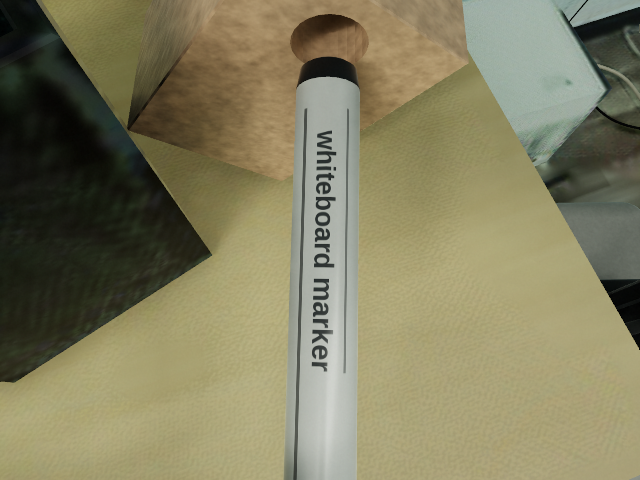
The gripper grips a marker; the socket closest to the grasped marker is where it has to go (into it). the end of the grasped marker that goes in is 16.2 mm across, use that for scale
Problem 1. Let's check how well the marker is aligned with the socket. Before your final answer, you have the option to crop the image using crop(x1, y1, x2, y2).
crop(140, 0, 510, 370)
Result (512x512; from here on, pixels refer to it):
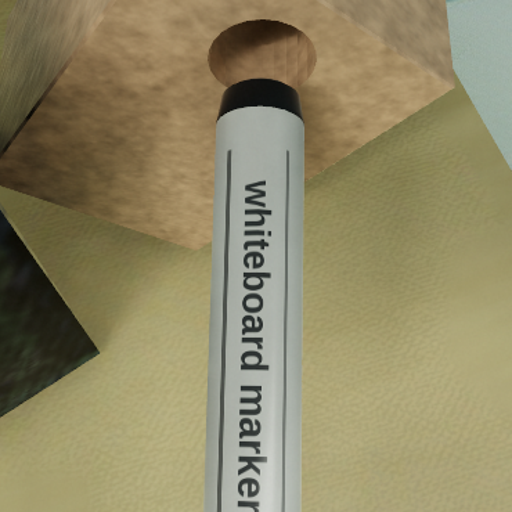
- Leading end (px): (260, 95)
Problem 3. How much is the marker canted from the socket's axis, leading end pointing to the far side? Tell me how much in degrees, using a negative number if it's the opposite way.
-9
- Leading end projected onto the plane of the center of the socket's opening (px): (261, 54)
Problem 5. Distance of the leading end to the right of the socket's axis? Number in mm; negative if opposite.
-0.2
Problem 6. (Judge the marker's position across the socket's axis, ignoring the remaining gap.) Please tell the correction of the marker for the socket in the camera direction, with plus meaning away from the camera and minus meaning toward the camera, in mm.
+1.8 mm
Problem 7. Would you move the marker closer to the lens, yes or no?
No
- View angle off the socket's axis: 49°
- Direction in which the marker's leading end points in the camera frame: [0.02, -0.98, 0.18]
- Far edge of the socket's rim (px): (261, 96)
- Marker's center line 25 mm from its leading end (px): (258, 224)
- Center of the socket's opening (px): (262, 60)
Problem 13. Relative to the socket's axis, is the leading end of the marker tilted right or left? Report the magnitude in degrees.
1° right
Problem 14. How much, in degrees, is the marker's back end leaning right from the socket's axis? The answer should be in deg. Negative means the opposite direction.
-1
